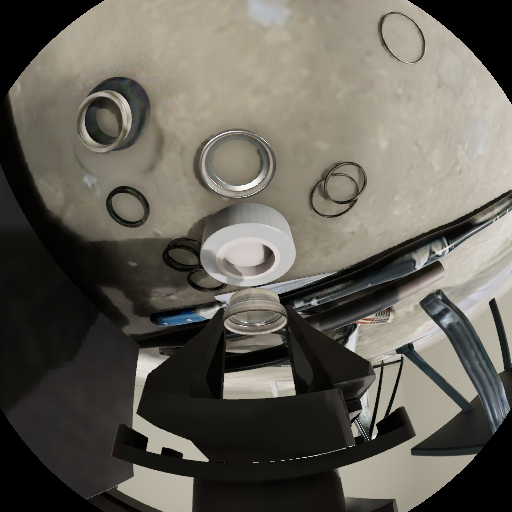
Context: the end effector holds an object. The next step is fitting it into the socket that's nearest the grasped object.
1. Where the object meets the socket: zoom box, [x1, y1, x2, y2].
[180, 200, 310, 330]
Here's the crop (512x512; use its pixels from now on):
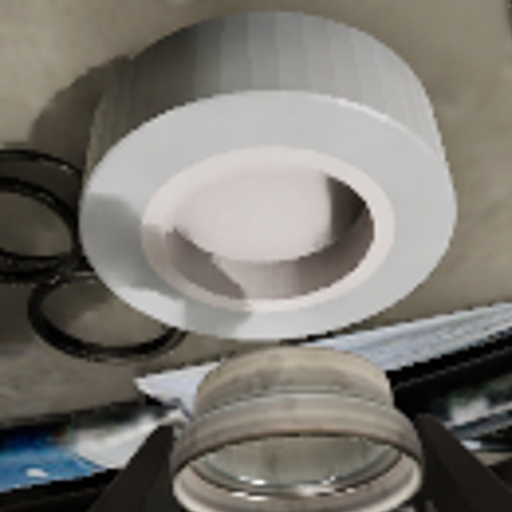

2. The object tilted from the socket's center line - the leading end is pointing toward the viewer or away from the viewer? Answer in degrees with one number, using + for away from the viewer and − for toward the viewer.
1

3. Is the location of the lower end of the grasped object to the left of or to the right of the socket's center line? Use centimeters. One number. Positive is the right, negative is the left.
0.3

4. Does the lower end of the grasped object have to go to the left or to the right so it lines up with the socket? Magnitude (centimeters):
Left, 0.3 cm

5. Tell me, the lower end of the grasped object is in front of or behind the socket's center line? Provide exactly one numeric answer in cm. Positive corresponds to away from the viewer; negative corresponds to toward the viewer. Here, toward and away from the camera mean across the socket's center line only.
0.5

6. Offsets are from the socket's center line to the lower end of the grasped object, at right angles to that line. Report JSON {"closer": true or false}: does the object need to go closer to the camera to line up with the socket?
{"closer": true}
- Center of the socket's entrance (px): (268, 239)
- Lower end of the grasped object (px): (292, 396)
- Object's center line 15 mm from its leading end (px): (297, 475)
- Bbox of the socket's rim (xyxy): [161, 163, 374, 301]
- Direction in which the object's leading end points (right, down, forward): [-0.05, -0.75, 0.66]
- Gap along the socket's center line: 3.1 cm
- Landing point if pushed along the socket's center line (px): (283, 254)
